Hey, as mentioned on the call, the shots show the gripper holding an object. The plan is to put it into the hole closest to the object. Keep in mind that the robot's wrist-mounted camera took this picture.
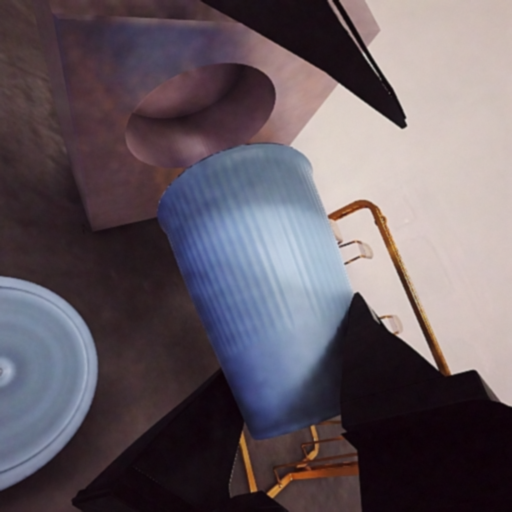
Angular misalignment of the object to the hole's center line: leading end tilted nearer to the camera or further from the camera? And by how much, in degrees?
Further, 14°
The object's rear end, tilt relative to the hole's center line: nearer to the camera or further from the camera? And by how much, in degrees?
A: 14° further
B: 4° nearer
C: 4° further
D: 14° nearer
D
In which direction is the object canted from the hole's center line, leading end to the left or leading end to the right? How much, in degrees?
Right, 1°
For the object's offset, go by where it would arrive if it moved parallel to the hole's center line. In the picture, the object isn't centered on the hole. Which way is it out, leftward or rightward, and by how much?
Rightward, 1 mm
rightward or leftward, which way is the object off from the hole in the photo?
rightward
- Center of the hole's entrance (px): [204, 125]
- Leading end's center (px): [237, 201]
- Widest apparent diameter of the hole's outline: 158 px
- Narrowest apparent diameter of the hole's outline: 92 px
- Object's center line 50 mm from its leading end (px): [269, 285]
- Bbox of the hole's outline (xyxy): [125, 63, 275, 168]
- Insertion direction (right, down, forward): [-0.38, -0.92, 0.14]
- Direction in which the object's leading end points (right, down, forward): [-0.33, -0.87, 0.37]
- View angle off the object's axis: 58°
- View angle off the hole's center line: 58°
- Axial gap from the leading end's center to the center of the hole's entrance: 48 mm
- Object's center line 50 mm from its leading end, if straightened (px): [273, 288]
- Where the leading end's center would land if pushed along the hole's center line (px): [206, 124]
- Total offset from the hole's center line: 1 mm
